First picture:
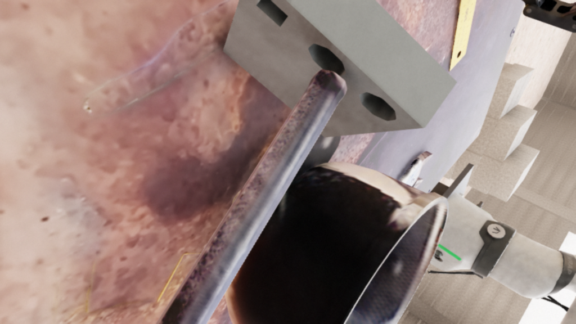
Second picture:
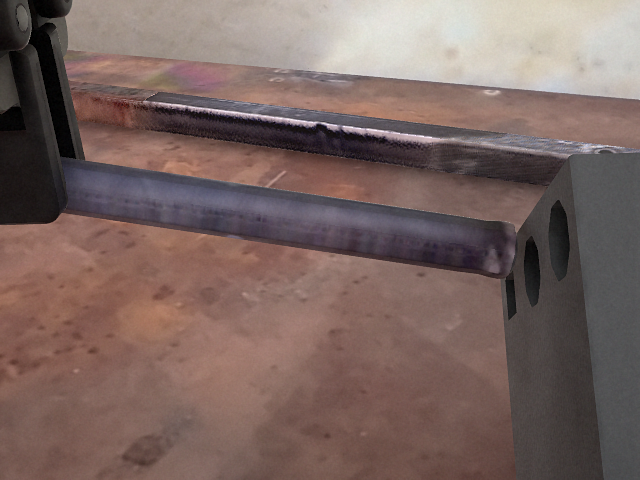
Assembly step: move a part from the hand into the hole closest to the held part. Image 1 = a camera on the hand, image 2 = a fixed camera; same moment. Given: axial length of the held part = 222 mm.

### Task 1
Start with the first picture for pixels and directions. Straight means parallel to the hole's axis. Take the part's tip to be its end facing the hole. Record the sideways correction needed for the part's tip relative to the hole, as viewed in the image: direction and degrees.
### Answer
Right, 5°
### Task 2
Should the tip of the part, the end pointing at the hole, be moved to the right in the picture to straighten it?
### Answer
Yes
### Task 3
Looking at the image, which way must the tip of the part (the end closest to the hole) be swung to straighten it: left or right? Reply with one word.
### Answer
right
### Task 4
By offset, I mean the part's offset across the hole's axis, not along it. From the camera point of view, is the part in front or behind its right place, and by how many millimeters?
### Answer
In front, 2.5 mm
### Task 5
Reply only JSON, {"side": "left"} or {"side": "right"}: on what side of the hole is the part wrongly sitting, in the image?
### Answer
{"side": "right"}
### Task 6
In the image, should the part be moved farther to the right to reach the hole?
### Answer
No
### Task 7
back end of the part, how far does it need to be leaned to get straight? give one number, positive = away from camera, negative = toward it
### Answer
+9°
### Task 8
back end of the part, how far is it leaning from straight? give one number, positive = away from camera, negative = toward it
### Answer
-9°
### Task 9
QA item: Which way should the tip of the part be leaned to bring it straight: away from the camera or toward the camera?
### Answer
The tip should be leaned 9° toward the camera.
